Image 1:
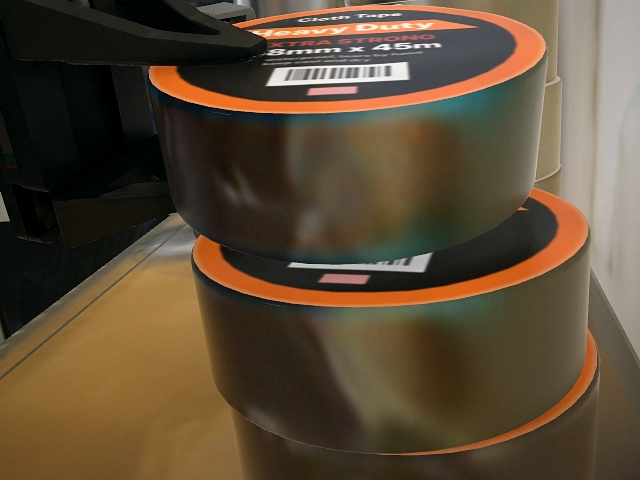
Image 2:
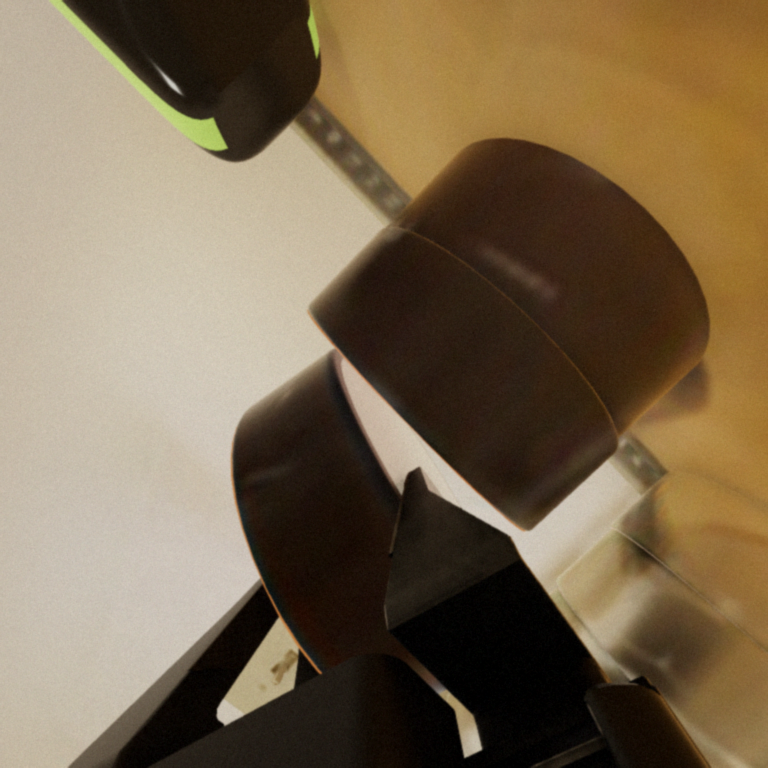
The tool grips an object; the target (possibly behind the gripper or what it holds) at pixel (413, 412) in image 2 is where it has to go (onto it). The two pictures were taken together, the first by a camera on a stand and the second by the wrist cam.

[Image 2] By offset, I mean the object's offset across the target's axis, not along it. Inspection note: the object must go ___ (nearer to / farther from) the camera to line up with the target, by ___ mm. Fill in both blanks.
Farther from, 7.6 mm
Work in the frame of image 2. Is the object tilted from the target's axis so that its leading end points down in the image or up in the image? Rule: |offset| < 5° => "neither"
Down
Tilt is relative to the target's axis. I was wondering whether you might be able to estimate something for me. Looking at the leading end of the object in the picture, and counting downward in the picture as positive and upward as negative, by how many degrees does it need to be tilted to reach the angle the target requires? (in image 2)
-11.1°
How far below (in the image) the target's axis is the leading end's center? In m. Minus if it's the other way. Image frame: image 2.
+0.0226
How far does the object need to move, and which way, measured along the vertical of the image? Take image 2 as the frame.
22.6 mm toward the top
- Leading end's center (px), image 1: (349, 168)
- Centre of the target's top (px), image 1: (383, 222)
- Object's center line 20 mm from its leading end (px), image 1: (346, 117)
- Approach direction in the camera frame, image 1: [0.10, 0.94, 0.33]
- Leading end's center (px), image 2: (423, 474)
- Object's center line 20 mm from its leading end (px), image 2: (385, 498)
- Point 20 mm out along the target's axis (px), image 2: (382, 442)
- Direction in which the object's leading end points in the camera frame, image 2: [0.82, -0.56, -0.10]
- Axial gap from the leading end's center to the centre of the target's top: 0.0149 m
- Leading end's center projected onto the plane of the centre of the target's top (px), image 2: (448, 450)
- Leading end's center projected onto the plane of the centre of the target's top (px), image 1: (352, 207)
